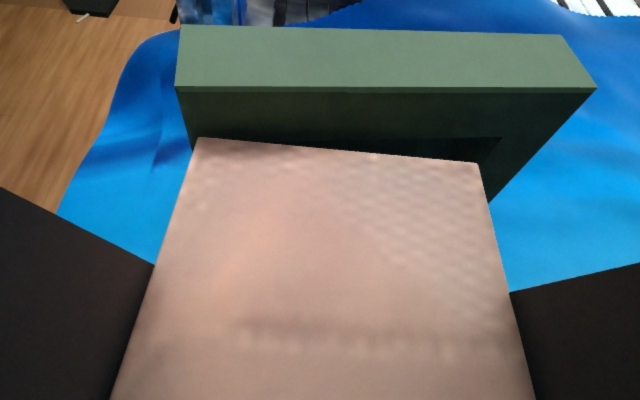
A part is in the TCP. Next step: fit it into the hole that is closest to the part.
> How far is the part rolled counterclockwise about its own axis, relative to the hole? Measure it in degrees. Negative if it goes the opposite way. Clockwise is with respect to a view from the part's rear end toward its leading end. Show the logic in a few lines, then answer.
Across its leading end, its midline runs from (217, 215) to (431, 234)
Matched to the hole, that would run from (217, 213) to (430, 235)
So it's rolled about 1° counterclockwise
Answer: 1
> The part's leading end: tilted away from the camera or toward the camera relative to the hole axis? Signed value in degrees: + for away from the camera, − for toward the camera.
6
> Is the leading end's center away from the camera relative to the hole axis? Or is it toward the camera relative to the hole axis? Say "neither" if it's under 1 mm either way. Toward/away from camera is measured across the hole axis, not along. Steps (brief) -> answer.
Leading end at (325, 224), hole at (358, 207)
Gap along the axis ≈ 7.6 mm
Pushed straight in, it lands at (322, 200)
Its miss has a component of 12.7 px toward the camera
Scale that way ≈ 1.73 px/mm
Offset = 12.7 / 1.73 = 7.3 mm
Answer: toward
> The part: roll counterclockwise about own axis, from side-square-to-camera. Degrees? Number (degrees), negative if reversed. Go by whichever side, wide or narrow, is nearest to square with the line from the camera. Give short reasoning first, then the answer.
Across its leading end, its midline runs from (217, 215) to (431, 234)
Square to the camera, that would run from (218, 218) to (433, 230)
So it's rolled about 4° clockwise
Answer: -4
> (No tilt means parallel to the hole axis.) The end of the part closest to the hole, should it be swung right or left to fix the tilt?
It should be swung left.
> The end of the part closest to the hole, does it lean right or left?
It leans right.
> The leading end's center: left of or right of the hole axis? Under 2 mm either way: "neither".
left
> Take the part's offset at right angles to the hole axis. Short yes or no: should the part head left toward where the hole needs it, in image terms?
No
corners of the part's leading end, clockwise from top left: (196, 134), (478, 161), (402, 279), (229, 264)
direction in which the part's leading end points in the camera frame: [0.06, -0.81, 0.58]
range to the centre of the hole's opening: 11.2 cm
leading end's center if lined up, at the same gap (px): (362, 230)
